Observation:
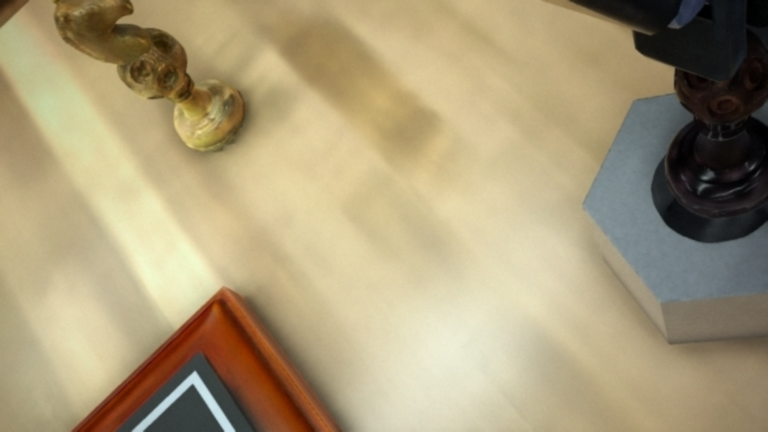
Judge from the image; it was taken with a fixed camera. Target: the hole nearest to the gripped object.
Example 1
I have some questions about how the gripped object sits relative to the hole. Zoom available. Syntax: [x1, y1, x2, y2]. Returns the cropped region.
[468, 20, 768, 320]
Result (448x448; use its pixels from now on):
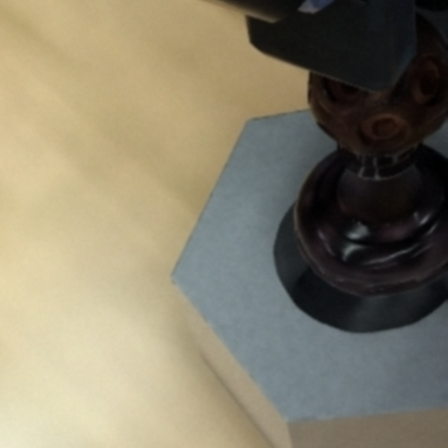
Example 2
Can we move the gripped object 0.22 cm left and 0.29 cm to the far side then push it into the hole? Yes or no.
No. That move goes the wrong way. Swing the gripped object's back end 7 deg to the near side, pivoting on its leading end. Move the gripped object 0.22 cm left and 0.29 cm to the near side. Then slide it straight in.
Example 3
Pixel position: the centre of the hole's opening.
(367, 249)
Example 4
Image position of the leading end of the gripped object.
(380, 229)
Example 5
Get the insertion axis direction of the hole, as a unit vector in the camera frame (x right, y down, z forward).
[0.34, 0.35, 0.87]
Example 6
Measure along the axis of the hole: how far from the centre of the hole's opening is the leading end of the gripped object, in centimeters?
0.19 cm
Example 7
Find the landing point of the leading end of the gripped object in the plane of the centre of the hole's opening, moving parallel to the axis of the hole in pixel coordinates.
(380, 233)
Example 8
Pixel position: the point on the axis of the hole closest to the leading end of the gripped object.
(367, 245)
